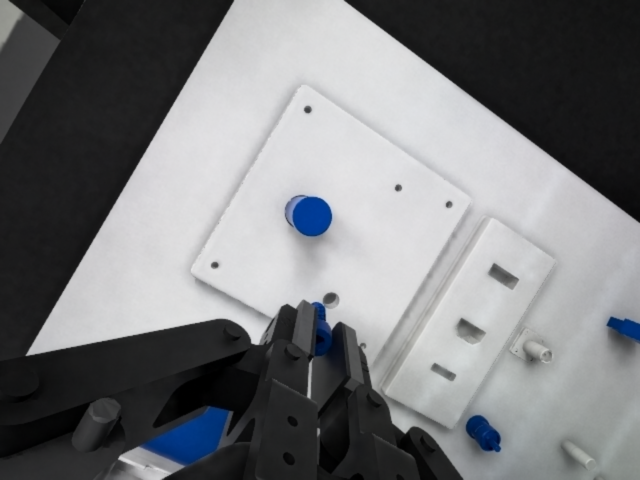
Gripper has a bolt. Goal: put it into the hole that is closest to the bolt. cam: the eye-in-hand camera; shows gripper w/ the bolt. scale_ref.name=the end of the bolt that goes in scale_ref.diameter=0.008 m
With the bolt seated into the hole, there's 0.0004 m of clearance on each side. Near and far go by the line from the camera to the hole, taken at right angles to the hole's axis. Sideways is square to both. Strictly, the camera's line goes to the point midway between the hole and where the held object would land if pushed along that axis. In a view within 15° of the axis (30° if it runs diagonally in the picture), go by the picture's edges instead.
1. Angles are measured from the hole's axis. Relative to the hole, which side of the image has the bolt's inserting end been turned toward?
Right

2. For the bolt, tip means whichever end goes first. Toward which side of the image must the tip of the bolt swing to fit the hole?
Left

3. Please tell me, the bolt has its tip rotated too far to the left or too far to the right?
Too far to the right.

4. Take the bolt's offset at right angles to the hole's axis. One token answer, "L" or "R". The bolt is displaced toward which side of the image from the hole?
L

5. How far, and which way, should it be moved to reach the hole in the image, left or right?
8.4 mm right

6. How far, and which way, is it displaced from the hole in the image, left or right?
8.4 mm left

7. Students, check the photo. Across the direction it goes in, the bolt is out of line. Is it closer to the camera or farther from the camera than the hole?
Closer

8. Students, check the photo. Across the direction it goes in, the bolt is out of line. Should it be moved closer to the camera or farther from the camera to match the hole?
Farther

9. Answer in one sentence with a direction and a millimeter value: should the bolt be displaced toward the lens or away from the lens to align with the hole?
It should be displaced 8.4 mm away from the lens.

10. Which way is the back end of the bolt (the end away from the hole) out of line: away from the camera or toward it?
Away from the camera
